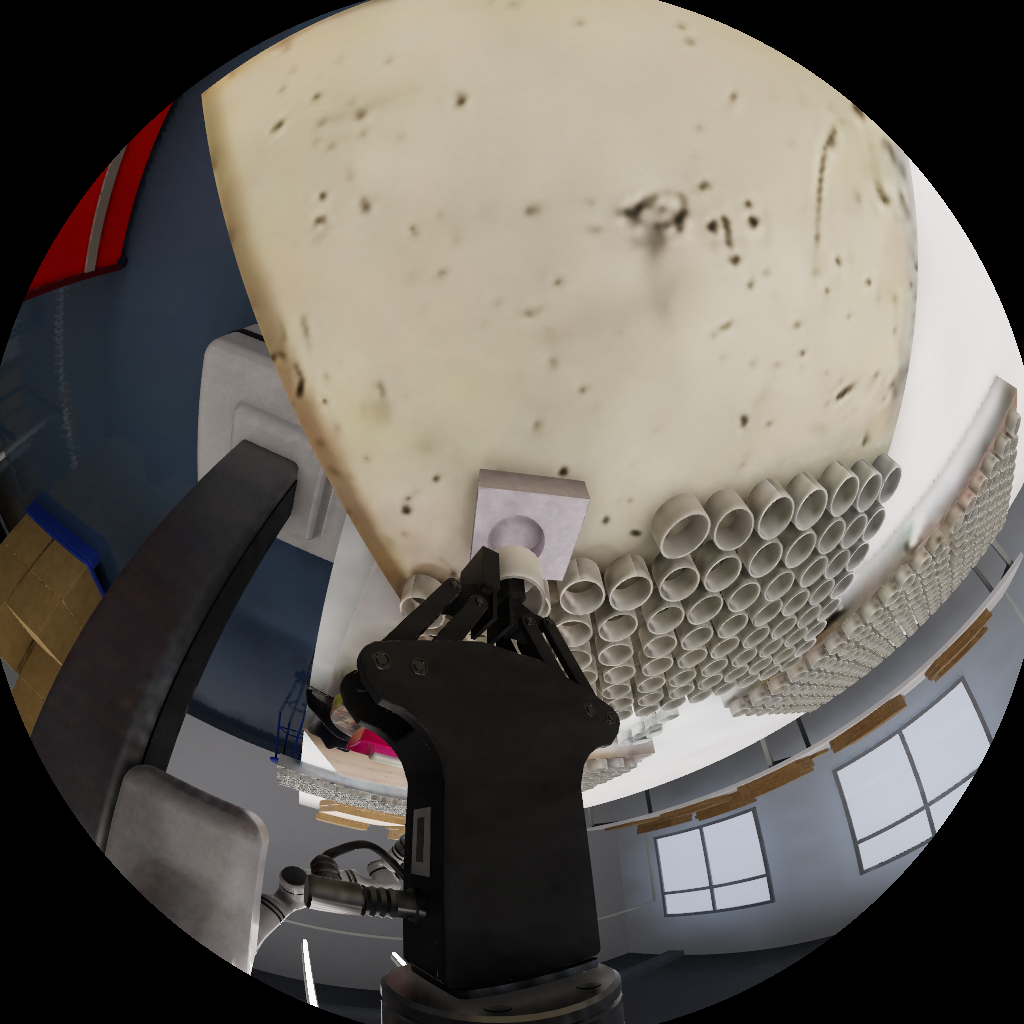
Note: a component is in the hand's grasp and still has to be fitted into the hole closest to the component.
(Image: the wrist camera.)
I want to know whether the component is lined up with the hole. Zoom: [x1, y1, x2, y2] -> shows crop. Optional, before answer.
[440, 490, 610, 660]
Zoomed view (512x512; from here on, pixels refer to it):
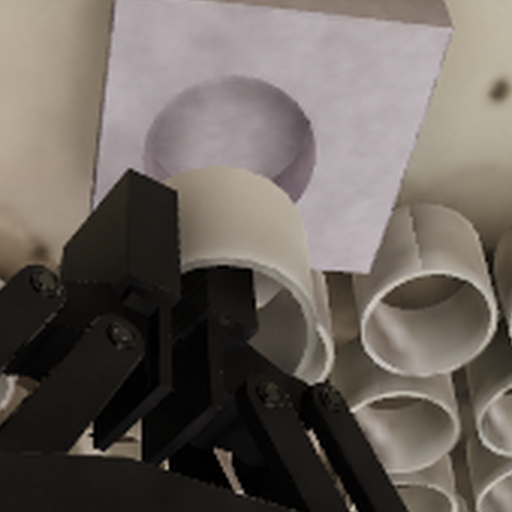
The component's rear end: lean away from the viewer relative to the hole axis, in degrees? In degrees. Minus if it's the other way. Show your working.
If it were straight, the component would be seen about 47° from end-on
It's seen about 46° from end-on
Its rear end leans 47 - 46 = 1° toward the viewer, so its leading end points away from the viewer
So: -1
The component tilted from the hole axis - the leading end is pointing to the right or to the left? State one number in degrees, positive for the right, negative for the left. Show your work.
Leading end at (213, 251)
10 mm back along its center line: (215, 301)
If it were straight, that would be at (215, 302)
The difference has a component of 0.4 px to the right
At about 7.03 px/mm, that's 0.4 / 7.03 = 0.1 mm
Its rear end leans asin(0.1 / 10) = 1° that way, so its leading end points to the left
So: -1
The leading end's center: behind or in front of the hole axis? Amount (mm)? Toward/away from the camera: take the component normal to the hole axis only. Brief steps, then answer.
Leading end at (213, 251), hole at (229, 160)
Gap along the axis ≈ 24.3 mm
Pushed straight in, it lands at (210, 144)
Its miss has a component of 16.9 px toward the viewer
Scale that way ≈ 4.5 px/mm
Offset = 16.9 / 4.5 = 3.8 mm
So: In front, 3.8 mm
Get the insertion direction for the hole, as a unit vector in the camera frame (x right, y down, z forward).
[-0.03, -0.60, 0.80]
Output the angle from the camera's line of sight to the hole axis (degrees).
42 deg
